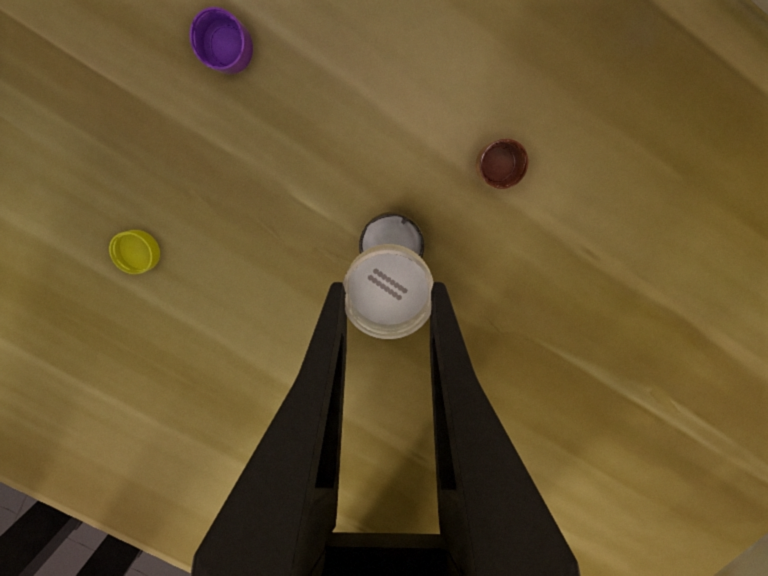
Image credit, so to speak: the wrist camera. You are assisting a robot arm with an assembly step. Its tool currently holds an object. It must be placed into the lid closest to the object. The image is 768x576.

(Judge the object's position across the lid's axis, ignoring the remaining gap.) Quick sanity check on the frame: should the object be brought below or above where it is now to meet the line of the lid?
Below

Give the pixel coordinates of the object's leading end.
[388, 286]

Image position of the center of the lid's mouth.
[391, 246]

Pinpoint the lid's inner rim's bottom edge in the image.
[391, 276]

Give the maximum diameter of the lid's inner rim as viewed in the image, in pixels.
62

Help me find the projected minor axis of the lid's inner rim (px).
61

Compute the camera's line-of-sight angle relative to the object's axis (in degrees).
17.2

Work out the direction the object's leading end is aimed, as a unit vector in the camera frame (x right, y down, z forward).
[0.03, -0.30, 0.95]

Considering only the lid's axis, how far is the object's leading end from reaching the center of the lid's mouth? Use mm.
Unclear when looking along the axis: about 127 to 156 mm. A side view would help.

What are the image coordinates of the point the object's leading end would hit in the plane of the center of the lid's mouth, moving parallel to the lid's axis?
[393, 226]
